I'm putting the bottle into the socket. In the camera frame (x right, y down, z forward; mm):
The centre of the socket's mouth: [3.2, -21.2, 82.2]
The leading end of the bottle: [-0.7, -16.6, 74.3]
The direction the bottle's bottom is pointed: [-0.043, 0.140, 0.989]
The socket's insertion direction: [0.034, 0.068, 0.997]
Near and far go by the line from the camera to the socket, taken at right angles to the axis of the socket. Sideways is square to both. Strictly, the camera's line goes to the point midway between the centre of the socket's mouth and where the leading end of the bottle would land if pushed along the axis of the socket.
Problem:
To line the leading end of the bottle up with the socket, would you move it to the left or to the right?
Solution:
Right
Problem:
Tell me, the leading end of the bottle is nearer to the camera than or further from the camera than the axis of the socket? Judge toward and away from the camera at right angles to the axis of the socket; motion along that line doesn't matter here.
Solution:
Nearer
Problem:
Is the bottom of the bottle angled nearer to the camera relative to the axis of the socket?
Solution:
Yes
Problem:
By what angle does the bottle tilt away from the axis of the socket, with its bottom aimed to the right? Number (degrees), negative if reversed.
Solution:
-5
